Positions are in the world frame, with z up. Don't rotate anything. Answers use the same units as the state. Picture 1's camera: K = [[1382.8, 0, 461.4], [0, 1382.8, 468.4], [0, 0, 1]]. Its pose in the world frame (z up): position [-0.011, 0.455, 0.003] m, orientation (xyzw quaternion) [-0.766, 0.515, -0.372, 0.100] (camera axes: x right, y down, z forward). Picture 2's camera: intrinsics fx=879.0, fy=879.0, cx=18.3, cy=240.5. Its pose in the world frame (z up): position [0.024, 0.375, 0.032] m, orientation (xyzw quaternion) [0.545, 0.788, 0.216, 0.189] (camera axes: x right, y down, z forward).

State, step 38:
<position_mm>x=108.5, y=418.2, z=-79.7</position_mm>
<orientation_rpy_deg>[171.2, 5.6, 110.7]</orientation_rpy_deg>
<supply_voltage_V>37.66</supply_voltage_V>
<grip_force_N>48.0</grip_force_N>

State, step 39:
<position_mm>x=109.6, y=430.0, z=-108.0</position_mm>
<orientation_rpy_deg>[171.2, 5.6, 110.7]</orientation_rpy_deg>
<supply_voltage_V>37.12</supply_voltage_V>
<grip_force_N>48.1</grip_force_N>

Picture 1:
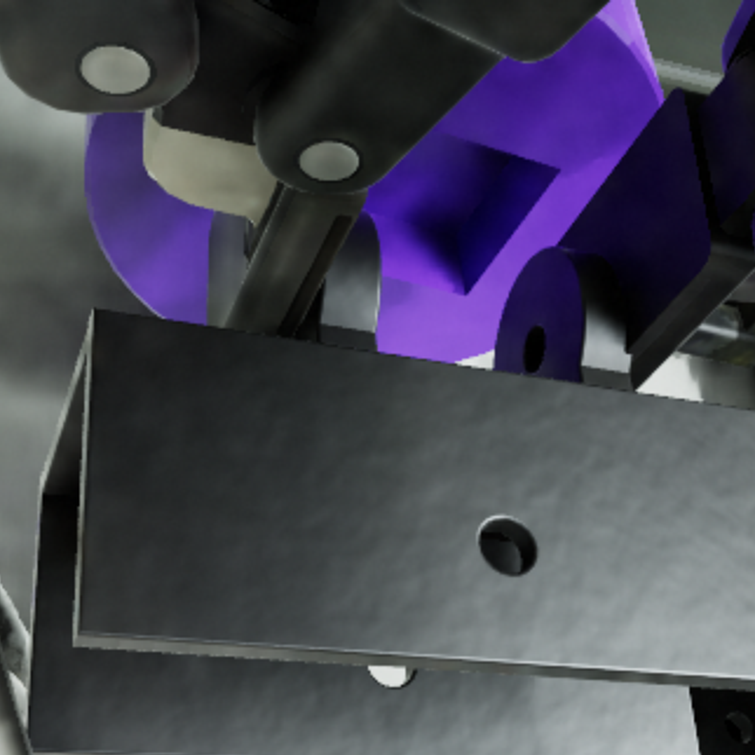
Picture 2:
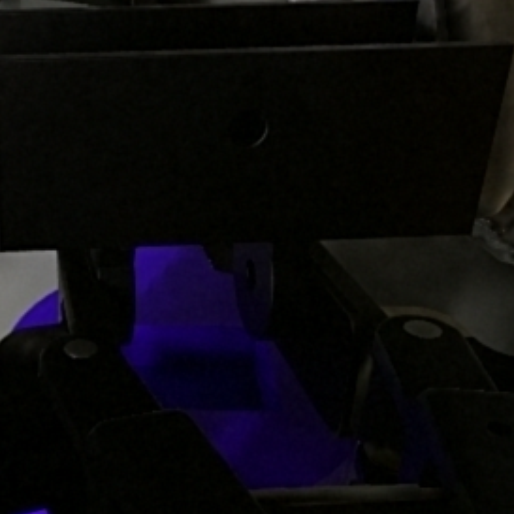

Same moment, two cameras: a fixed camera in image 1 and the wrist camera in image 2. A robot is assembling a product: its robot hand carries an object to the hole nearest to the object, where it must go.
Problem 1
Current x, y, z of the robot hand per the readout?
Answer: x=109.6, y=430.0, z=-108.0
